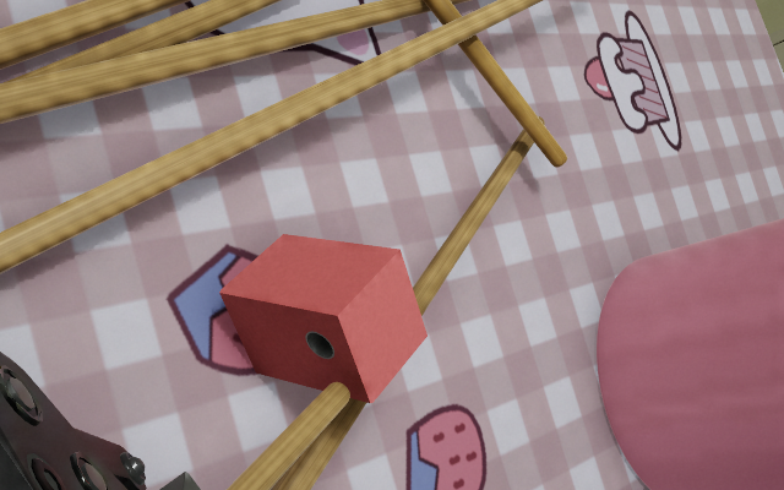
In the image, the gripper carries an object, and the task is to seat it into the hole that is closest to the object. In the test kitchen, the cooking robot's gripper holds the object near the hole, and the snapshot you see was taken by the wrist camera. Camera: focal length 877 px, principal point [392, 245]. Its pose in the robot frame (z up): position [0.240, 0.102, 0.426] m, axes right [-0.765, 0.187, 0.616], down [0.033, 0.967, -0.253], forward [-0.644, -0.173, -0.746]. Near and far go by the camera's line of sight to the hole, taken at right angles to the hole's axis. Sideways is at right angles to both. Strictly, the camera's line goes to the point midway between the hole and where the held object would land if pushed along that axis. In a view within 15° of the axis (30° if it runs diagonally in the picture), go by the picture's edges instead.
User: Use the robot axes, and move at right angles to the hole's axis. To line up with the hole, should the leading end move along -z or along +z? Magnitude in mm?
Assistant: 0.3 mm +z

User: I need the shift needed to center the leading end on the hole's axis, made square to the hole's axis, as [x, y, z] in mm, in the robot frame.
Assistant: [5.5, -8.3, 0.3]
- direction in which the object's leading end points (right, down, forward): [0.48, -0.43, 0.77]
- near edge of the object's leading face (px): [347, 384]
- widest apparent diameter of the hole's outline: 32 px
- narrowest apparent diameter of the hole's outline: 17 px

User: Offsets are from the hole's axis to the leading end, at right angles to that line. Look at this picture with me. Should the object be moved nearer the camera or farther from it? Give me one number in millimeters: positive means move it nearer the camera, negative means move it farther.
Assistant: +3.5 mm

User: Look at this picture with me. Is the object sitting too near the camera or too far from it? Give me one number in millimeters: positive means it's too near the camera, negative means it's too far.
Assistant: -3.5 mm

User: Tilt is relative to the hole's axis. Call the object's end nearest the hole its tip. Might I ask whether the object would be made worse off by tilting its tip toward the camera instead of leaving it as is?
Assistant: No
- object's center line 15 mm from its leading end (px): [300, 434]
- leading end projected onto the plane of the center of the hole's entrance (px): [348, 382]
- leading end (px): [341, 390]

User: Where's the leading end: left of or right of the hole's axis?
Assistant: right

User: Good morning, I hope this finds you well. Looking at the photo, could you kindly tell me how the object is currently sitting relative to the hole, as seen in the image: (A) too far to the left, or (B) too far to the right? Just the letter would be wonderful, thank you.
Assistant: B

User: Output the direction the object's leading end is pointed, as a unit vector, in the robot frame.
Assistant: [-0.87, -0.46, -0.17]
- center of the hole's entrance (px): [319, 345]

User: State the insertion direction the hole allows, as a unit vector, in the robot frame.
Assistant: [-0.84, -0.55, 0.00]
